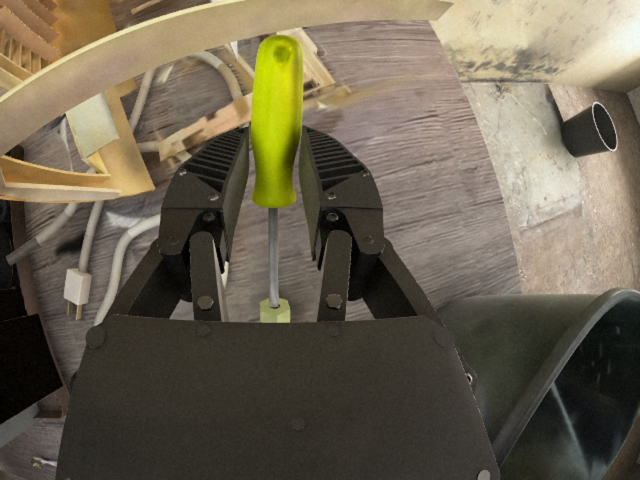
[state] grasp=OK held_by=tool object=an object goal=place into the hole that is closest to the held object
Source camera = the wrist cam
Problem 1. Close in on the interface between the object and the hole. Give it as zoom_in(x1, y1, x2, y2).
zoom_in(230, 260, 330, 360)
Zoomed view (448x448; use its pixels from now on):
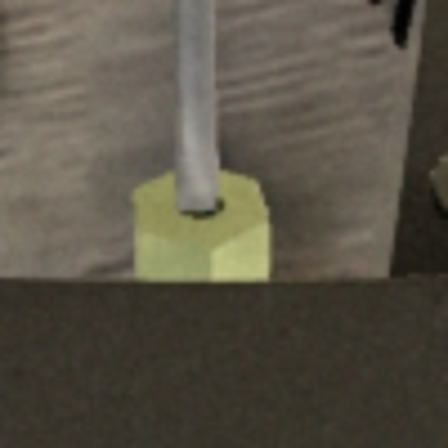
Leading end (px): (197, 210)
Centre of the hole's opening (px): (200, 205)
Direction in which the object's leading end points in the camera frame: [-0.07, 0.91, 0.41]
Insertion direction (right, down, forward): [-0.08, 0.91, 0.40]
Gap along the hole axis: 1.5 mm
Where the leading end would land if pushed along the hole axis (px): (197, 218)
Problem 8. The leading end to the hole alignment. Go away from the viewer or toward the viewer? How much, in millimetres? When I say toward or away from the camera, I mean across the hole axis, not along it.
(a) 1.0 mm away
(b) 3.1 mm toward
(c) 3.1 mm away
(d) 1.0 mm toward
c
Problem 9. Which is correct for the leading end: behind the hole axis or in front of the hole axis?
In front
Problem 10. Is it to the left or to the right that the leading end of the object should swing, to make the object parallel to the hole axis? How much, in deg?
0 degrees
